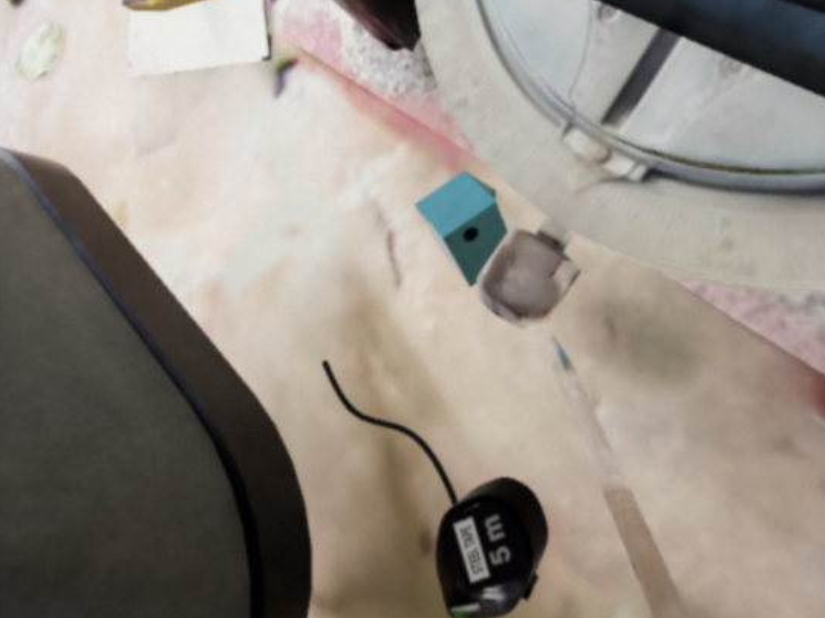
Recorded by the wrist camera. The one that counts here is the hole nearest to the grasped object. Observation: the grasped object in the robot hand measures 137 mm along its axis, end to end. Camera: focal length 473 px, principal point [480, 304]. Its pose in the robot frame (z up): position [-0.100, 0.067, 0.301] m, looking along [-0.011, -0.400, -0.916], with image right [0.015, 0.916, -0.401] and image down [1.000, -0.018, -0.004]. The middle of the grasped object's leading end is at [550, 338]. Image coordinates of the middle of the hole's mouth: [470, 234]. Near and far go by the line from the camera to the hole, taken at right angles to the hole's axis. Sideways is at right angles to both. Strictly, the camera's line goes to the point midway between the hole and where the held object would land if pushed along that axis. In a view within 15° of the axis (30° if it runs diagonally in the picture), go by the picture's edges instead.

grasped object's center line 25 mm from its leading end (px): [566, 374]
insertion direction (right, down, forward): [-0.49, -0.62, 0.61]
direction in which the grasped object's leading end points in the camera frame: [-0.14, -0.54, 0.83]
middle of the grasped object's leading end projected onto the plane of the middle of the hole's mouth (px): [466, 242]
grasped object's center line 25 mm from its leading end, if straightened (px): [585, 377]
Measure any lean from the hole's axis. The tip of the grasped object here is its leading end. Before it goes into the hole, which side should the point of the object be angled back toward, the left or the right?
It should be angled back toward the left.
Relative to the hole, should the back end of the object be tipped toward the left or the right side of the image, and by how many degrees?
Toward the right side, 11 degrees
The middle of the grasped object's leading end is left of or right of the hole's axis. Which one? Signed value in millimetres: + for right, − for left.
-4.8
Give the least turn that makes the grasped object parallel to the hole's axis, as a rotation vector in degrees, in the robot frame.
[-19, 15, 6]
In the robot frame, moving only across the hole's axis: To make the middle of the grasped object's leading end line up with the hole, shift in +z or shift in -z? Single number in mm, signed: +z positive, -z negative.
0.8
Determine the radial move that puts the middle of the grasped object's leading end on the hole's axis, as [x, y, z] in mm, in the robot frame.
[-4.0, 3.3, 0.8]
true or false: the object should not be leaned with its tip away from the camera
true
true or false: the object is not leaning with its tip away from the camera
false
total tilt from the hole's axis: 25°
